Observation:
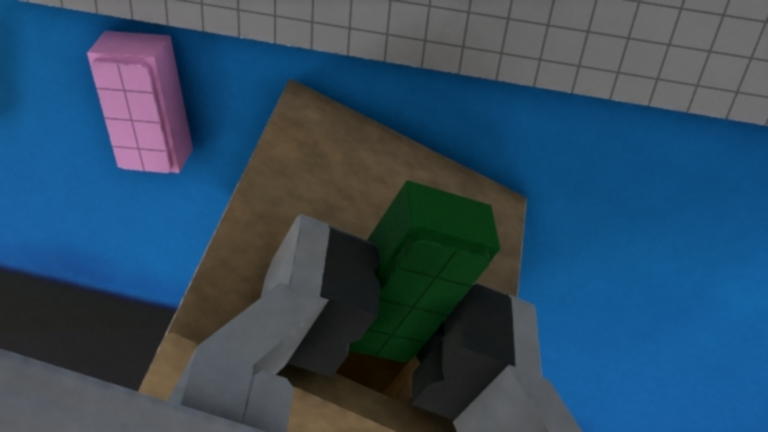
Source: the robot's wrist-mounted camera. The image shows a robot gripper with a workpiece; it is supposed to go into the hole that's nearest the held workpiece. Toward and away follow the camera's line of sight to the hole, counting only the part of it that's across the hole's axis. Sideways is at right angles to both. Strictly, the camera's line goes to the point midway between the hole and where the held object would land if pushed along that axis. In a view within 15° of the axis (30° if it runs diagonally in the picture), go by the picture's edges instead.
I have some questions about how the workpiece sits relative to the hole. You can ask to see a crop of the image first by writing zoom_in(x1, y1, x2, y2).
zoom_in(230, 150, 500, 420)
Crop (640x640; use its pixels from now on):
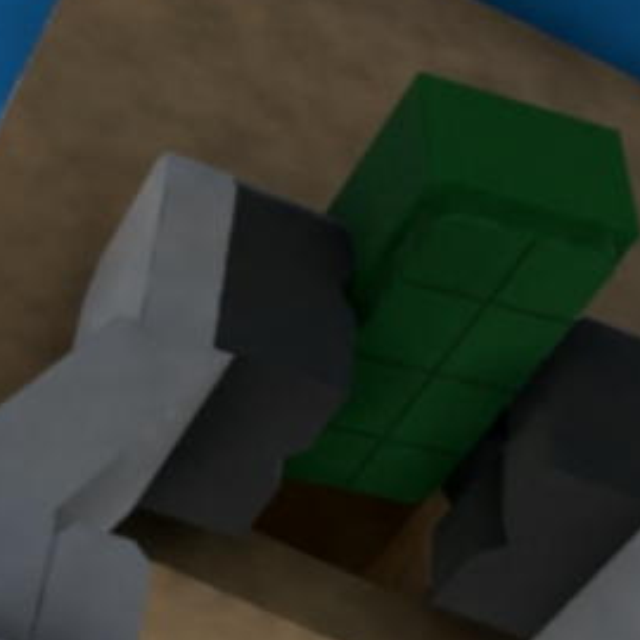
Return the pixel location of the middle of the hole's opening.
(335,482)
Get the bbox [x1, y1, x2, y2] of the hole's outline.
[200, 360, 459, 610]
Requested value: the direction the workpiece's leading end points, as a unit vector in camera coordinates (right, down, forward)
[-0.43, 0.65, 0.63]
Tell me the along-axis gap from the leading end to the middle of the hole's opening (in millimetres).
3.0
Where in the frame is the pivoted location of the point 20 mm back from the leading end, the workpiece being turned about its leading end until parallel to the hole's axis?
(451,278)
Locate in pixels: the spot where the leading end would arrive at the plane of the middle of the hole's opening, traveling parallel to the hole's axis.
(314,457)
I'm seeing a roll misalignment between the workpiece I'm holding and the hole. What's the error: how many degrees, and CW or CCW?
15° CCW
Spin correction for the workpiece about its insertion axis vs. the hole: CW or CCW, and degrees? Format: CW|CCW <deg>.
CW 15
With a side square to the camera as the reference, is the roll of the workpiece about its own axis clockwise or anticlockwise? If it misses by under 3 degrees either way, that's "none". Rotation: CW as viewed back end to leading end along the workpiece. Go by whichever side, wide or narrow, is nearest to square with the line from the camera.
anticlockwise
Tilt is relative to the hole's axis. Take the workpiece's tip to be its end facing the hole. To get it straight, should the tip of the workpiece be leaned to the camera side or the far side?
Lean it 2° to the far side.
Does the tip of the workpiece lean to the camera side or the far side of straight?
It leans to the camera side, by 2°.
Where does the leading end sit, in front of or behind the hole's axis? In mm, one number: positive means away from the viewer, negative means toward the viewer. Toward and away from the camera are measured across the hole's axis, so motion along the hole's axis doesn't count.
+0.7
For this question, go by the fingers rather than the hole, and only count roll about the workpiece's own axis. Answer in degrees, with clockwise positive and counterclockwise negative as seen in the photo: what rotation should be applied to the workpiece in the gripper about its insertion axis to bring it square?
+8°
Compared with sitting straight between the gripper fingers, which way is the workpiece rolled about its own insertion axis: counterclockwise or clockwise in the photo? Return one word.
counterclockwise
